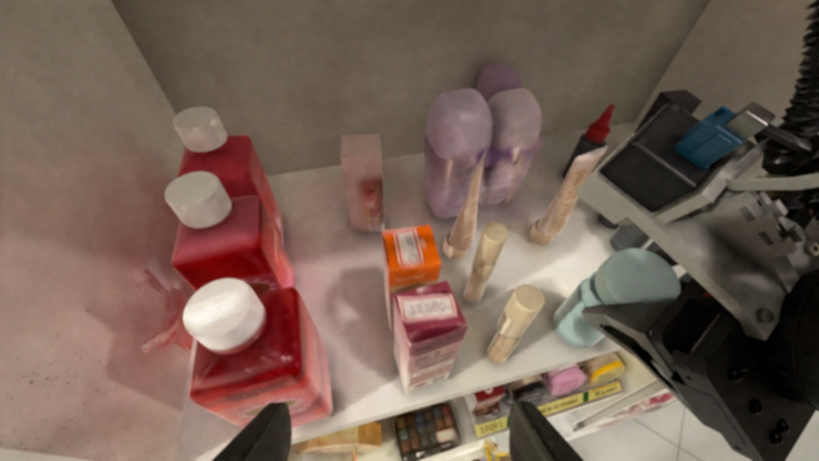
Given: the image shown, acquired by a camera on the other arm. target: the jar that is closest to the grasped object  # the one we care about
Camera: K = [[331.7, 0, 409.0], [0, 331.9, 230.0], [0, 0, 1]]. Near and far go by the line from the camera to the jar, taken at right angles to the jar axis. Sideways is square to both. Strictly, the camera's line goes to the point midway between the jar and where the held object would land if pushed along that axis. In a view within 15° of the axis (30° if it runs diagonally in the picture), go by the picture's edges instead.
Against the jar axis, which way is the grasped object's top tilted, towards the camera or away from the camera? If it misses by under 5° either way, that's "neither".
towards

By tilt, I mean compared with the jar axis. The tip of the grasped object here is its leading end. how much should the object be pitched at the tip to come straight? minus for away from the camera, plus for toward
+14°

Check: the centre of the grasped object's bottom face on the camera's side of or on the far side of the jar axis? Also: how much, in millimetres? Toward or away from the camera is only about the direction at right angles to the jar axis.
camera's side, 21 mm

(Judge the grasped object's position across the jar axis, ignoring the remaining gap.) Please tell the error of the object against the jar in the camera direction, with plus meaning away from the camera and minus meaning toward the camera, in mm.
-21 mm

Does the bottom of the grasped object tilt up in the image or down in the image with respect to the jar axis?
up

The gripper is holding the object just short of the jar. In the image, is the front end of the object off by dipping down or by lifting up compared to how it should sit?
up
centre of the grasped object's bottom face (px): [629, 287]
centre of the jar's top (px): [612, 290]
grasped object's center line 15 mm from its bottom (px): [641, 280]
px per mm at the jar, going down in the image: 1.5
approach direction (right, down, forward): [-0.03, 0.63, 0.77]
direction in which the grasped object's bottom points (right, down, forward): [0.11, 0.43, 0.90]
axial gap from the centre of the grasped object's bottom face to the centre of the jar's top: 34 mm
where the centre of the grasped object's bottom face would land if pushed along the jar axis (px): [603, 311]
